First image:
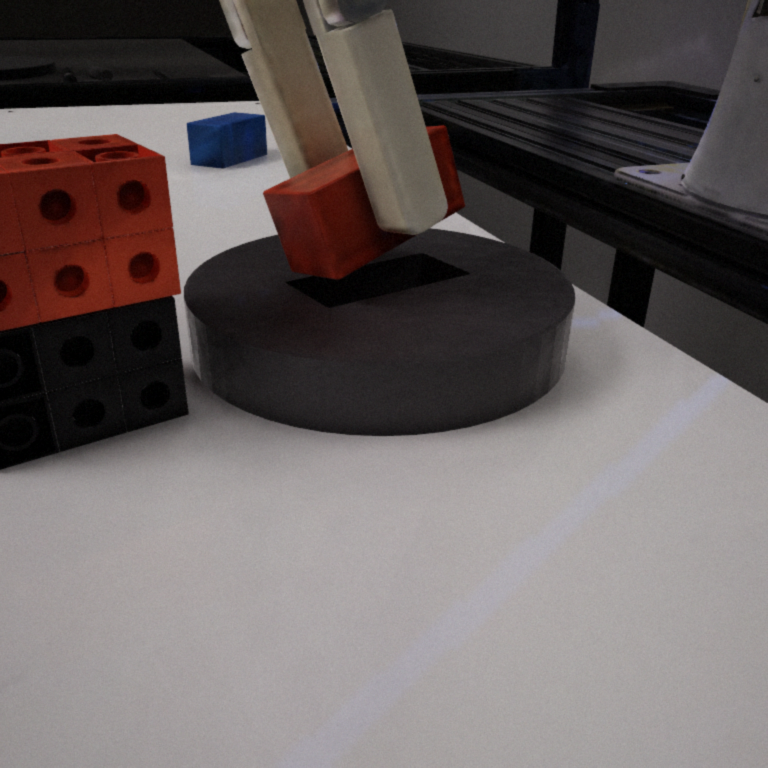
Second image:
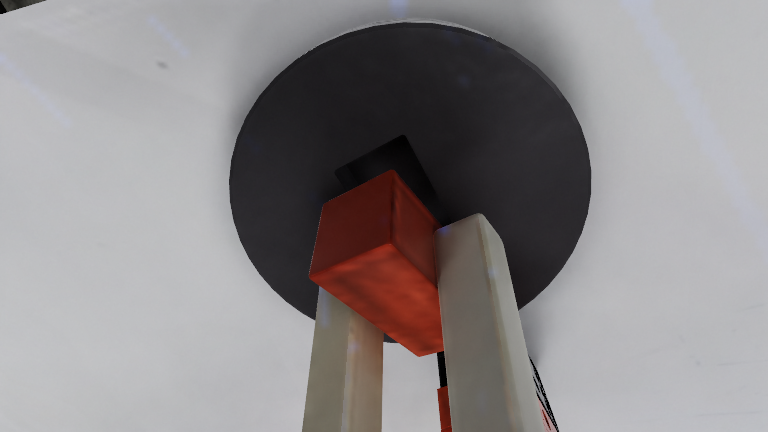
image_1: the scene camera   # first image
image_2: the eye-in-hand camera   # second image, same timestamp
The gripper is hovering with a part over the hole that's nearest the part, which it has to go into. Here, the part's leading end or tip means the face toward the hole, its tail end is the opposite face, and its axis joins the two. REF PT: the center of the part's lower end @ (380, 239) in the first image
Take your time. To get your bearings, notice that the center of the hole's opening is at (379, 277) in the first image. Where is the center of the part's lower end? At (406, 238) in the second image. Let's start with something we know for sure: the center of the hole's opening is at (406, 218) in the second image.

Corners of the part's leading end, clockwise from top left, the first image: (290, 272), (415, 204), (467, 206), (338, 281)
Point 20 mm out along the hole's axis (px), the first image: (380, 222)
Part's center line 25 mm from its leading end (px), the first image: (358, 169)
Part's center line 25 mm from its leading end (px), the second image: (406, 300)
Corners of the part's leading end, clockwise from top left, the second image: (321, 203), (393, 167), (479, 269), (416, 290)
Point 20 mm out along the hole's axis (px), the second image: (408, 248)
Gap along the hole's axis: 14.1 mm
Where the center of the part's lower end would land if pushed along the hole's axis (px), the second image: (406, 219)
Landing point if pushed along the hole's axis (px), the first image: (379, 277)

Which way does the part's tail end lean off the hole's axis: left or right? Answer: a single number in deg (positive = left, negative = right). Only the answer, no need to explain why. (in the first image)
17

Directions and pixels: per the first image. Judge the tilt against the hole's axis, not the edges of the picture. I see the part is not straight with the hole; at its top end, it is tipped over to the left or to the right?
It is tipped to the left.

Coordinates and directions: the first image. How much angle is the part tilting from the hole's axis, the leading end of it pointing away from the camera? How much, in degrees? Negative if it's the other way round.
1
